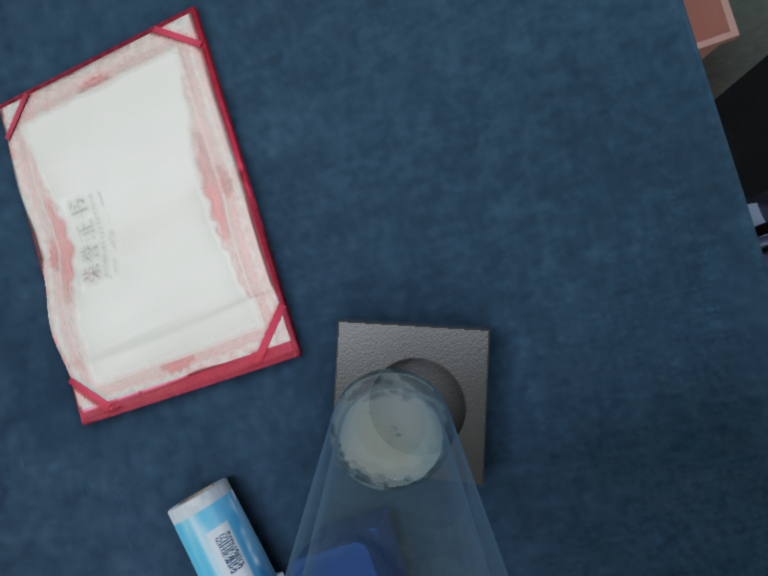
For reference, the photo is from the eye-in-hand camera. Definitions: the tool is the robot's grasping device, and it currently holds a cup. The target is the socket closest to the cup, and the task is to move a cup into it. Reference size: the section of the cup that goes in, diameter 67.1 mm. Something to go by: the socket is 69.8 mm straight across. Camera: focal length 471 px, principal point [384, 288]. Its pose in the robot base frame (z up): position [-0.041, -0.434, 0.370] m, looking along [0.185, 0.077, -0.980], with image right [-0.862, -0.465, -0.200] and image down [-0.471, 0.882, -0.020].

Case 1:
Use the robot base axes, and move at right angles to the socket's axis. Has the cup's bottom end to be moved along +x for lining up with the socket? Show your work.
Move right ≈ 4.4 mm, along [-0.88, -0.48, 0.00]
Move toward the bottom of the picture ≈ 6.4 mm, along [-0.48, 0.88, 0.00]
x: 4.4 × -0.88 + 6.4 × -0.48 = -6.9 mm
So: No
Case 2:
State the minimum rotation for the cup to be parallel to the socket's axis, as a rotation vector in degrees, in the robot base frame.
[1, 14, 0]
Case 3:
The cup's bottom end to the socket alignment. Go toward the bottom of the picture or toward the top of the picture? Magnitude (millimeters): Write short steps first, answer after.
Leading end at [391, 425], socket at [416, 406]
Gap along the axis ≈ 75.1 mm
Pushed straight in, it lands at [410, 397]
Its miss has a component of 8.9 px toward the top of the picture
Scale that way ≈ 1.4 px/mm
Offset = 8.9 / 1.4 = 6.4 mm
So: Down, 6.4 mm
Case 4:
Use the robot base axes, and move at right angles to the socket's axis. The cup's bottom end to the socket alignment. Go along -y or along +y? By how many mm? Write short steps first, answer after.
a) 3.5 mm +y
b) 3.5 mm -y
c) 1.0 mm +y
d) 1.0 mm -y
Move right ≈ 4.4 mm, along [-0.88, -0.48, 0.00]
Move toward the bottom of the picture ≈ 6.4 mm, along [-0.48, 0.88, 0.00]
y: 4.4 × -0.48 + 6.4 × 0.88 = 3.5 mm
So: a
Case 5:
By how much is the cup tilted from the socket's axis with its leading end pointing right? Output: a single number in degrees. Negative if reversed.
-12
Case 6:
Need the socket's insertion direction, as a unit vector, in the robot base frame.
[0.00, 0.00, -1.00]
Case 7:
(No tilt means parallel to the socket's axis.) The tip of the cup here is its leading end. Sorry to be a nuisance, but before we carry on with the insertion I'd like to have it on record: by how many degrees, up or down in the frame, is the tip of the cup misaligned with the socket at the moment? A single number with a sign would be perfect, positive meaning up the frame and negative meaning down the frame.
+8°
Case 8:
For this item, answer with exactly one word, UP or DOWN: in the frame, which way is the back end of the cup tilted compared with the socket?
DOWN
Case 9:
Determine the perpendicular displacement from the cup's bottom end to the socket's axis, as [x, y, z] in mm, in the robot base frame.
[-6.9, 3.5, 0.0]
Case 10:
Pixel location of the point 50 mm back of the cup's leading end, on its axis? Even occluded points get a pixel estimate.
[393, 469]
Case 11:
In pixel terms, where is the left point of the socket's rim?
[368, 404]
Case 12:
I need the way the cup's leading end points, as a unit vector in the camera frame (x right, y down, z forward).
[0.00, -0.12, 0.99]
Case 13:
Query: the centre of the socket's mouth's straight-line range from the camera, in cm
34.9 cm
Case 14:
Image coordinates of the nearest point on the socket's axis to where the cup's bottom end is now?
[398, 436]
